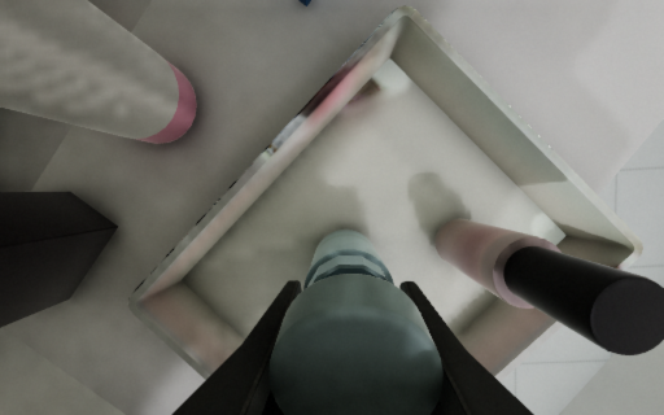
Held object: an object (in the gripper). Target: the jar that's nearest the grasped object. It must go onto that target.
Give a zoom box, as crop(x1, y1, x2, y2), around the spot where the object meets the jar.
crop(240, 185, 470, 415)
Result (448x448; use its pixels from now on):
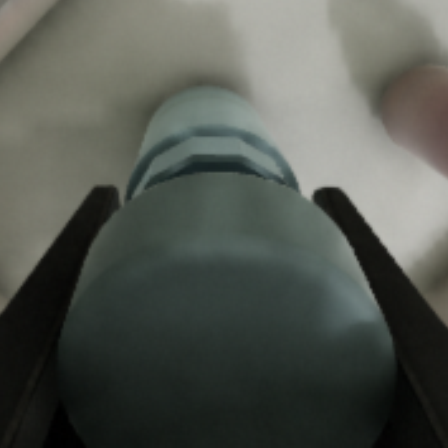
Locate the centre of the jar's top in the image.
(216, 244)
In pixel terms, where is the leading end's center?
(219, 291)
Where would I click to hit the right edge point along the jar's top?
(309, 235)
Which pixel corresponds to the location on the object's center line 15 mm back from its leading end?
(224, 381)
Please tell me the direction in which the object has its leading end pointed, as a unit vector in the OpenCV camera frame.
[0.04, -0.25, 0.97]
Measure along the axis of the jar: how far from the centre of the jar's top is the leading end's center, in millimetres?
19 mm
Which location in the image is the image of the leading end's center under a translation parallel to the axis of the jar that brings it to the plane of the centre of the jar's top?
(213, 233)
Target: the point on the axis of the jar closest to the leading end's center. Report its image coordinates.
(222, 305)
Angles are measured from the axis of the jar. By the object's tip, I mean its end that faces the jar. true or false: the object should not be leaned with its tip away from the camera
false
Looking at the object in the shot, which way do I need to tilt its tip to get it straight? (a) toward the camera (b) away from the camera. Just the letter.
b
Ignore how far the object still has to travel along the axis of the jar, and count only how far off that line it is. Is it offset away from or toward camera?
Toward
